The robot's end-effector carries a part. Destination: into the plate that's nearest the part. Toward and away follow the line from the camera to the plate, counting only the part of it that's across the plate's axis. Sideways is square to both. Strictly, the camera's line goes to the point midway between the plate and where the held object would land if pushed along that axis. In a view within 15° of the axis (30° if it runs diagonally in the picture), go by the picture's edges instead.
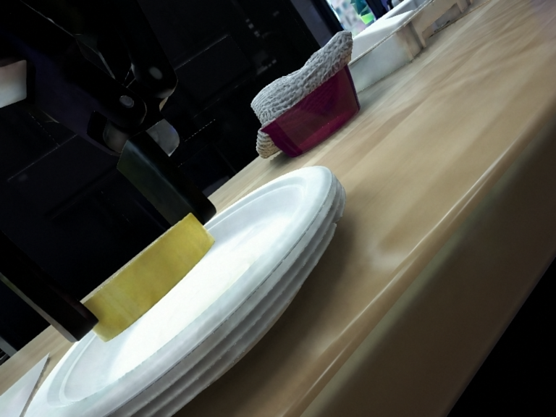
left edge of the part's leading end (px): x=104, y=339
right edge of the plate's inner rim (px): x=286, y=178
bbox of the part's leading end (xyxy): [104, 239, 215, 342]
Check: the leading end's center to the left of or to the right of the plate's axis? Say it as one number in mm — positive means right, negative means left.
-11.5
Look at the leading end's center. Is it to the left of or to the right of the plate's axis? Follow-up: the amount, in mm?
11.5 mm left
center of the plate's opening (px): x=187, y=265
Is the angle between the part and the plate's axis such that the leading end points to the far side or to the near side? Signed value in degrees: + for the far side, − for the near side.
-5
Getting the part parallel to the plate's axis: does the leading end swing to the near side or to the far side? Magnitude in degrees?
5° to the far side
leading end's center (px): x=163, y=285
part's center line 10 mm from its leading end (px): x=142, y=264
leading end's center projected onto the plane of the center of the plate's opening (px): x=179, y=302
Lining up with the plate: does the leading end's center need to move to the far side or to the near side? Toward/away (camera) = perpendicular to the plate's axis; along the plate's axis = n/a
far side
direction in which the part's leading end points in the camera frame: [0.64, 0.75, 0.16]
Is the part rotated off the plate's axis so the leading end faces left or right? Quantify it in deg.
1° right
